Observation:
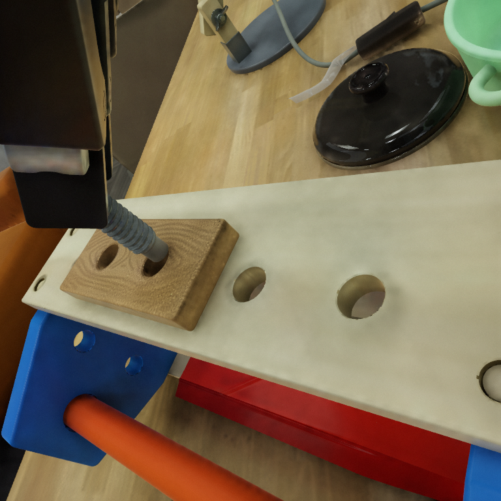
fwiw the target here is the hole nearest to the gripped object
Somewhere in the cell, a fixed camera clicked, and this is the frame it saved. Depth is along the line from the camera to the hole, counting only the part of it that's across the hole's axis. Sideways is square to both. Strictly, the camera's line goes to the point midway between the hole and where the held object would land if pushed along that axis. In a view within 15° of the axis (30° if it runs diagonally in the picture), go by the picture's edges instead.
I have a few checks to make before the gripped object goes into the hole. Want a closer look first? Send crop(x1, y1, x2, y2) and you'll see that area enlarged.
crop(110, 190, 230, 310)
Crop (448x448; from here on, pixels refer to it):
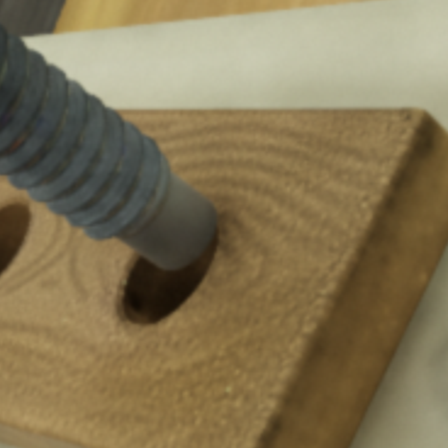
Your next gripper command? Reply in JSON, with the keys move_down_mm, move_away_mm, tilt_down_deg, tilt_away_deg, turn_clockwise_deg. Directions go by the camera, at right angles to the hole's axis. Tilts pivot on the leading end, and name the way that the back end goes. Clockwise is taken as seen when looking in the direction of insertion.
{"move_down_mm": 3.8, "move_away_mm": 1.0, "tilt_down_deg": -1, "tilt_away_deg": 4, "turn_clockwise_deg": 0}
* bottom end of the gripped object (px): (188, 236)
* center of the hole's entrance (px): (166, 267)
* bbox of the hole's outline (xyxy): [119, 212, 215, 322]
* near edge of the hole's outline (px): (194, 288)
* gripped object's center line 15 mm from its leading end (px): (81, 159)
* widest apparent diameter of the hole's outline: 131 px
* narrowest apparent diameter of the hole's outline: 66 px
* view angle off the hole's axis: 59 degrees
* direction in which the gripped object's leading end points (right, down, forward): [0.53, 0.49, 0.69]
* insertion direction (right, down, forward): [0.56, 0.53, 0.64]
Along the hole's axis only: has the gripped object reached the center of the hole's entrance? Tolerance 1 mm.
yes
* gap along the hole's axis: 1 mm
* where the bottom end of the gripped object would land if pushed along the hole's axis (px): (193, 240)
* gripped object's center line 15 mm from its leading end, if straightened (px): (79, 153)
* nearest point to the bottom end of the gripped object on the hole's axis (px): (161, 263)
